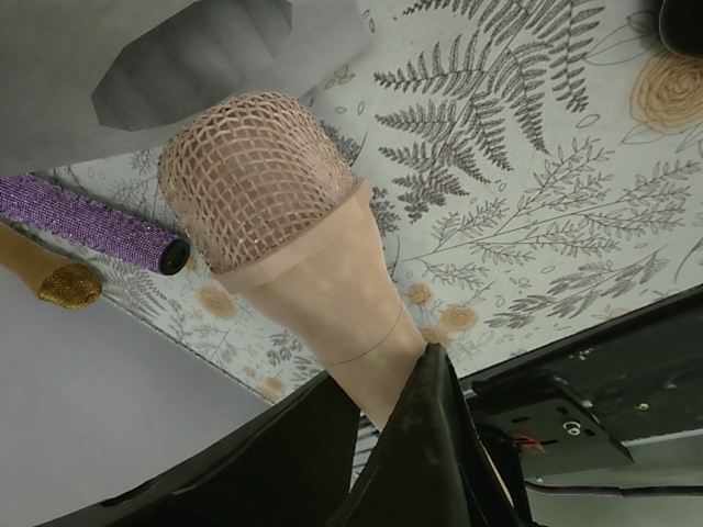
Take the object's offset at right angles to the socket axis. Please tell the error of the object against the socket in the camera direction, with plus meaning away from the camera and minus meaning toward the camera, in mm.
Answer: -4.4 mm

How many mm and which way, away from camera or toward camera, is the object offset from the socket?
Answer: 4.4 mm toward the camera.

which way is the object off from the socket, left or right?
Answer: left

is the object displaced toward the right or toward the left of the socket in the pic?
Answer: toward the left
